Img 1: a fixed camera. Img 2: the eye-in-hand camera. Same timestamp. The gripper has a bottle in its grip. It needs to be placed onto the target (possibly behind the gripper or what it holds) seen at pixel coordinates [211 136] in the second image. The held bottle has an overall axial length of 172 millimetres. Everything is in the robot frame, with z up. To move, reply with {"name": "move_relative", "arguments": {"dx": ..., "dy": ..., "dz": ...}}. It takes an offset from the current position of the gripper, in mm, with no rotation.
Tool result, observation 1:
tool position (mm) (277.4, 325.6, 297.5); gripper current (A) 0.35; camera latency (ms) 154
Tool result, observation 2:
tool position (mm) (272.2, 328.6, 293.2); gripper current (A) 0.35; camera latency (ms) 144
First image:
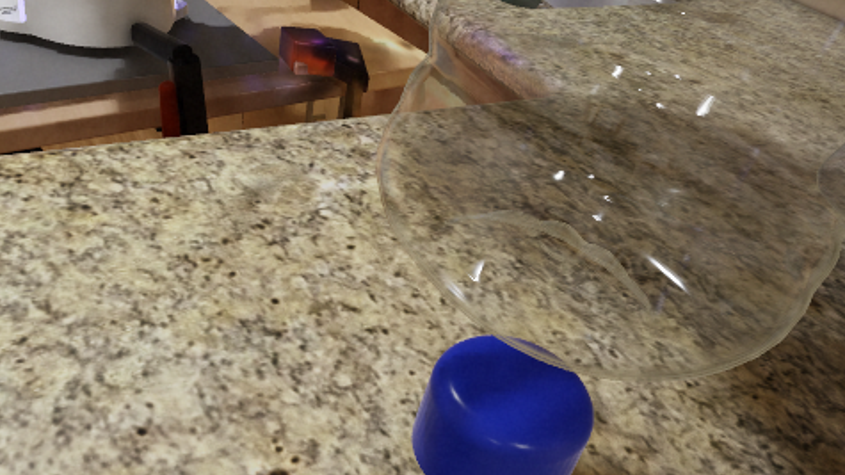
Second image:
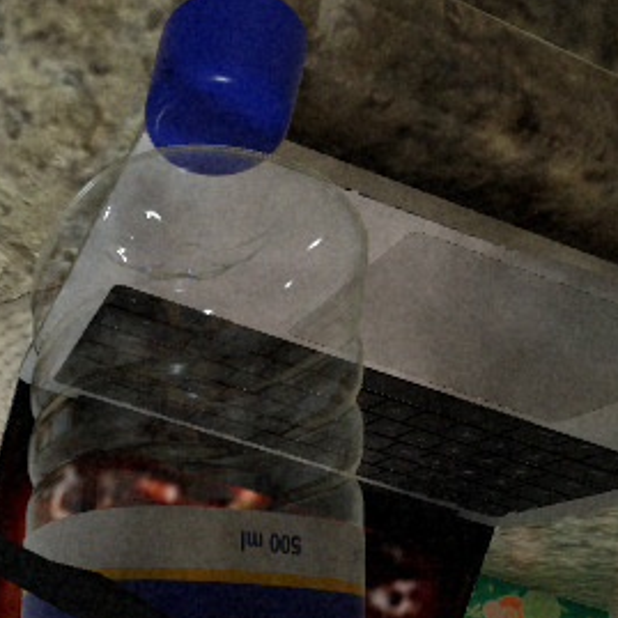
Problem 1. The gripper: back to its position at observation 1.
{"name": "move_relative", "arguments": {"dx": 5.2, "dy": -3.0, "dz": 4.3}}

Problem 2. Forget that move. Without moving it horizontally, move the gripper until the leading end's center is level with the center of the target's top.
{"name": "move_relative", "arguments": {"dx": 0.0, "dy": 0.0, "dz": -22.2}}
